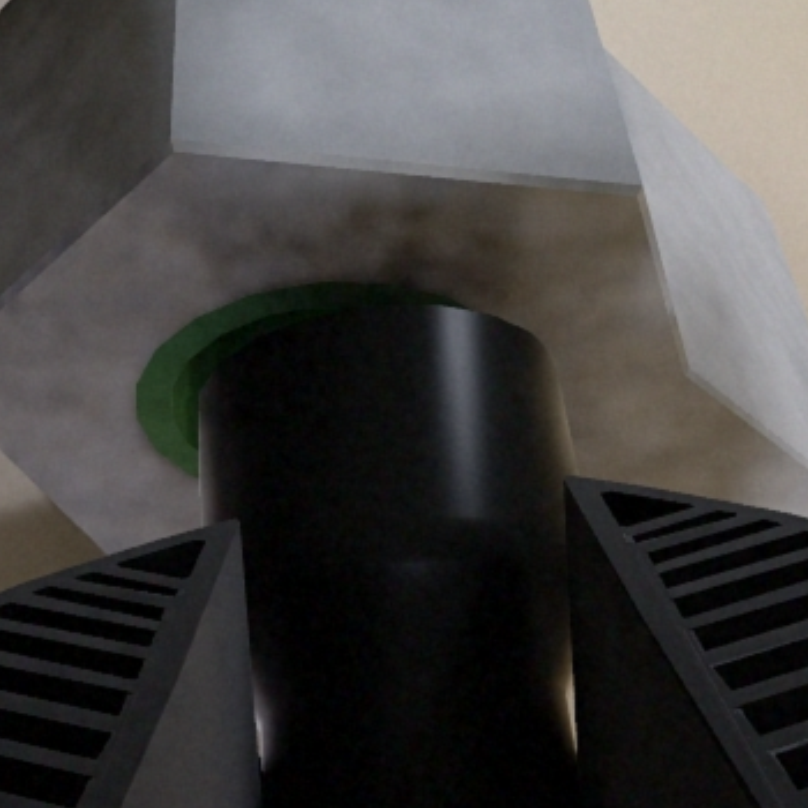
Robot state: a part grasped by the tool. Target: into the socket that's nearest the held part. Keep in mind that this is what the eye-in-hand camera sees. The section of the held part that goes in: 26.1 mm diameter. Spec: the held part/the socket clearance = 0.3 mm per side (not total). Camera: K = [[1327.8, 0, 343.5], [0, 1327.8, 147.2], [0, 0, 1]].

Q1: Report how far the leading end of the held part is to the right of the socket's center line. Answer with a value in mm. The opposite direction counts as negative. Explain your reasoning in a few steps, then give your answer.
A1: Leading end at (378, 400), socket at (332, 403)
Gap along the axis ≈ 8.0 mm
Pushed straight in, it lands at (370, 312)
Its miss has a component of 44.7 px right
Scale that way ≈ 12.44 px/mm
Offset = 44.7 / 12.44 = 3.6 mm
Answer: 3.6

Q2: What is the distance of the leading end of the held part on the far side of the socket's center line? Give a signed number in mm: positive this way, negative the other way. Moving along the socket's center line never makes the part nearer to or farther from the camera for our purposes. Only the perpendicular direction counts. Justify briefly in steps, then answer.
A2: Leading end at (378, 400), socket at (332, 403)
Gap along the axis ≈ 8.0 mm
Pushed straight in, it lands at (370, 312)
Its miss has a component of 87.9 px to the near side
Scale that way ≈ 7.17 px/mm
Offset = 87.9 / 7.17 = 12.3 mm
Answer: -12.3

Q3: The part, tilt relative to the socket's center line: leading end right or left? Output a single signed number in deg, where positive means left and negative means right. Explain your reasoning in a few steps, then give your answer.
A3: Leading end at (378, 400)
20 mm back along its center line: (410, 683)
If it were straight, that would be at (403, 673)
The difference has a component of 6.7 px right
At about 15.87 px/mm, that's 6.7 / 15.87 = 0.4 mm
Its tail end leans asin(0.4 / 20) = 1° that way, so its leading end points left
Answer: 1

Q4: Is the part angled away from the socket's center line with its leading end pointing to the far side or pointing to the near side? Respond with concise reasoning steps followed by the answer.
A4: If it were straight, the part would be seen about 57° from end-on
It's seen about 63° from end-on
Its tail end leans 63 - 57 = 6° to the far side, so its leading end points to the near side
Answer: near side

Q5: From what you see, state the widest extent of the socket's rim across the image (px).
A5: 320 px

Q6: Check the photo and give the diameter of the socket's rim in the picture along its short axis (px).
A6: 177 px

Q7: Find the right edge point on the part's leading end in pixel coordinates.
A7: (558, 383)

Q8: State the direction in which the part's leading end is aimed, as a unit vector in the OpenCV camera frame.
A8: [-0.08, -0.78, 0.62]

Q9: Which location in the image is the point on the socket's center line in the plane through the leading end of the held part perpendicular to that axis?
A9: (338, 489)
